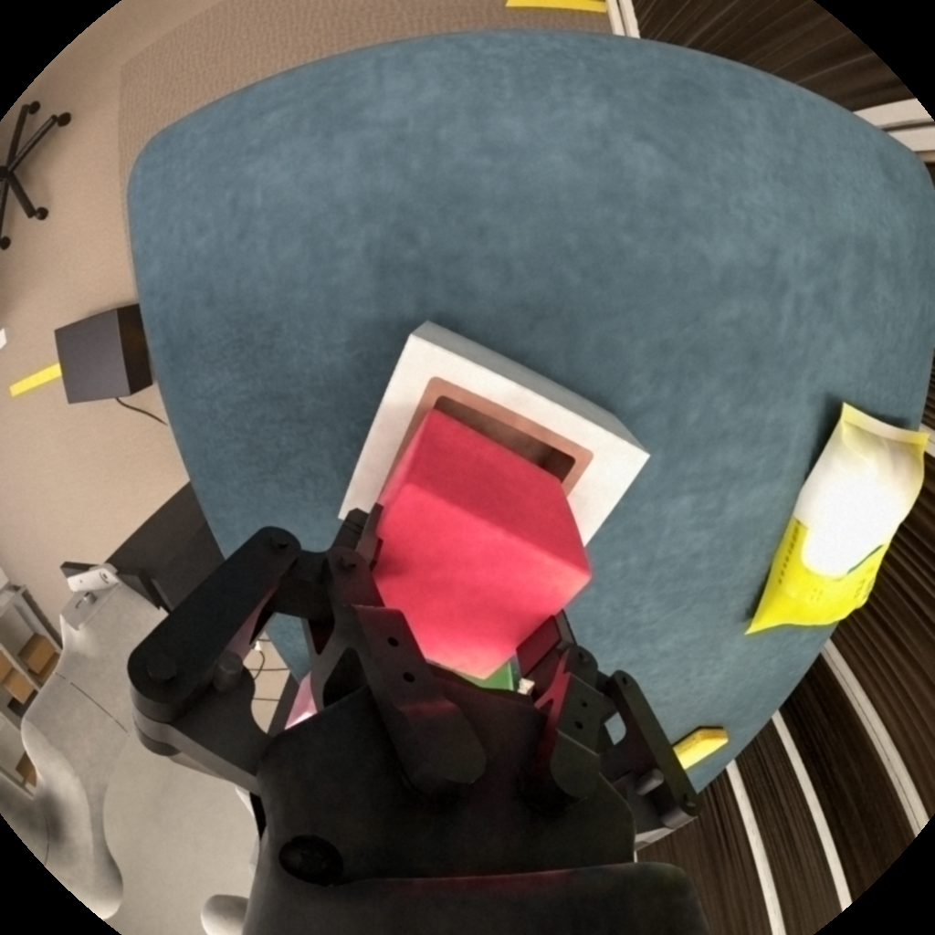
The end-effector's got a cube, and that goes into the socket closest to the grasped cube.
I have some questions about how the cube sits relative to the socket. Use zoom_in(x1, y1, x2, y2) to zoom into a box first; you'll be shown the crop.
zoom_in(300, 330, 710, 740)
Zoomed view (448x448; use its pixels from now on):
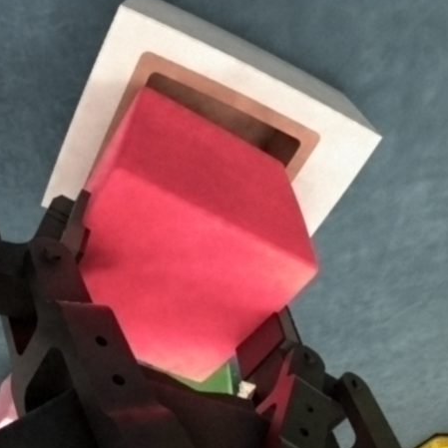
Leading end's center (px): (175, 185)
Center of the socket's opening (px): (193, 174)
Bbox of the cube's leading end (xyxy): [75, 83, 284, 265]
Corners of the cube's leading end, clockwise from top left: (143, 83), (284, 162), (201, 265), (75, 205)
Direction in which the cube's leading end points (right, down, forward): [0.03, -0.45, 0.89]
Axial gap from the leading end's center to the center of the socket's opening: 2.3 mm
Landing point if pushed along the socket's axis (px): (175, 183)
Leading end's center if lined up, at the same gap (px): (193, 176)
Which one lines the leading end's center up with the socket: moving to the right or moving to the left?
Right
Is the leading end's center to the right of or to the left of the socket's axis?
Left
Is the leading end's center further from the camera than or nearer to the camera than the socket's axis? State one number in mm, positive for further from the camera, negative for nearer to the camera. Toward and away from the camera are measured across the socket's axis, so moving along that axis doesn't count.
5.0
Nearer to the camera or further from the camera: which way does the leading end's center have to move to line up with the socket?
Nearer
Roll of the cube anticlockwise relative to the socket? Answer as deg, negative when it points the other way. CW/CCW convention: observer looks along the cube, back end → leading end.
-5
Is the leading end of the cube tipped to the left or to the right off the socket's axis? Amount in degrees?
0°
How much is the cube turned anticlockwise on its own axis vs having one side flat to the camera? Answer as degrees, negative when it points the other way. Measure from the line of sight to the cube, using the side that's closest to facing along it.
-26
